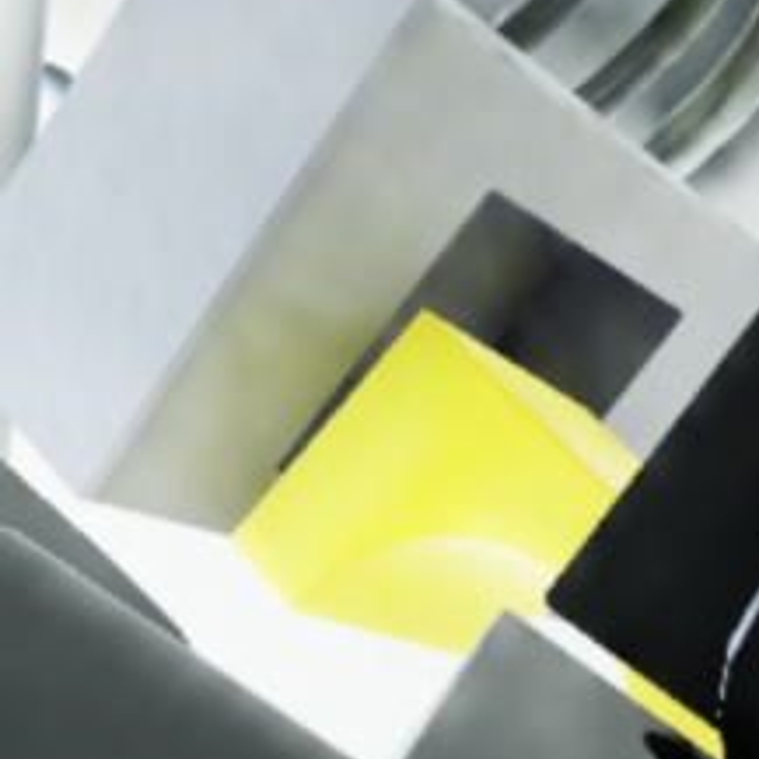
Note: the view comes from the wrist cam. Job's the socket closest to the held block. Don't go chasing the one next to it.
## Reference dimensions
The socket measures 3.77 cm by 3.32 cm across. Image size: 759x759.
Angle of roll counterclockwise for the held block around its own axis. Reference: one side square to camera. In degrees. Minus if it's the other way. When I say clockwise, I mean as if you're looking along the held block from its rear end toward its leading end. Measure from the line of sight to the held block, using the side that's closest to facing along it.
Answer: 13

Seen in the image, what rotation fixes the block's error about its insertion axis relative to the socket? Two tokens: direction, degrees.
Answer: anticlockwise 4
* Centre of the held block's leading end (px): (420,468)
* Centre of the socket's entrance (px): (497,385)
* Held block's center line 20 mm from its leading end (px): (542,593)
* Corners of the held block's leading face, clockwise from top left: (411,300), (588,410), (428,605), (225,538)
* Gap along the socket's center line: 1.4 mm
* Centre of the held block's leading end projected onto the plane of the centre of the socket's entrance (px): (413,460)
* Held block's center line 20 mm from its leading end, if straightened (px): (540,593)
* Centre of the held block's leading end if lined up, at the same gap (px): (505,393)
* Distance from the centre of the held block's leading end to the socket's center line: 11.6 mm
